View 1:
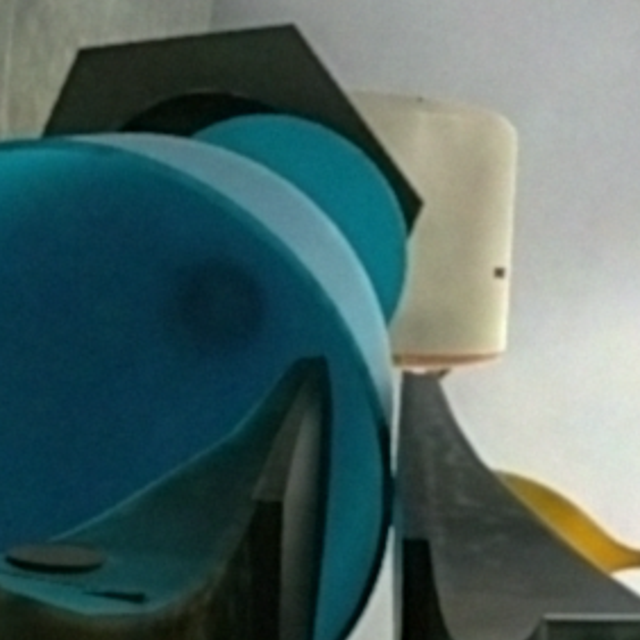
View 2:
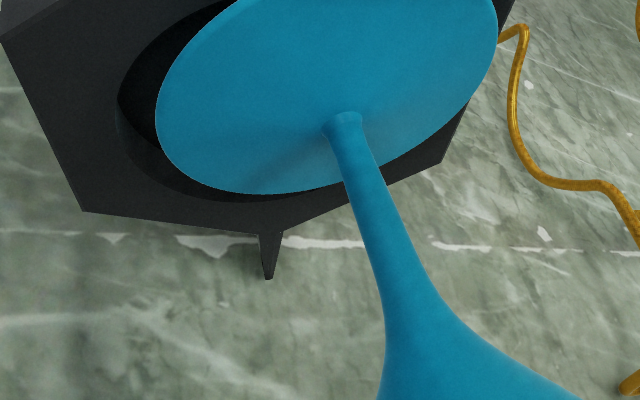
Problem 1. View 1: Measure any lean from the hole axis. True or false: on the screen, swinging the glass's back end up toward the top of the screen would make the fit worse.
False

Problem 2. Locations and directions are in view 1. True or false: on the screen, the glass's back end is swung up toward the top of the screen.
False

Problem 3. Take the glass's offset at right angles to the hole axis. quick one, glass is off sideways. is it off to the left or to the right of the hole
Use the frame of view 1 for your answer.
to the right

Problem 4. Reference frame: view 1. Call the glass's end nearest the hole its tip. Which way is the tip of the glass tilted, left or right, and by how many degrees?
Right, 5 degrees

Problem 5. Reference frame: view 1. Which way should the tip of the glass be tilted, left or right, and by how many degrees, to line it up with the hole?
Left, 5 degrees

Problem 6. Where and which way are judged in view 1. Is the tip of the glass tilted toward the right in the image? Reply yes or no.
yes

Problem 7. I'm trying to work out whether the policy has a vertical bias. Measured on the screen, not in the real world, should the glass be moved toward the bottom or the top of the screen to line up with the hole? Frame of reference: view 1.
Top
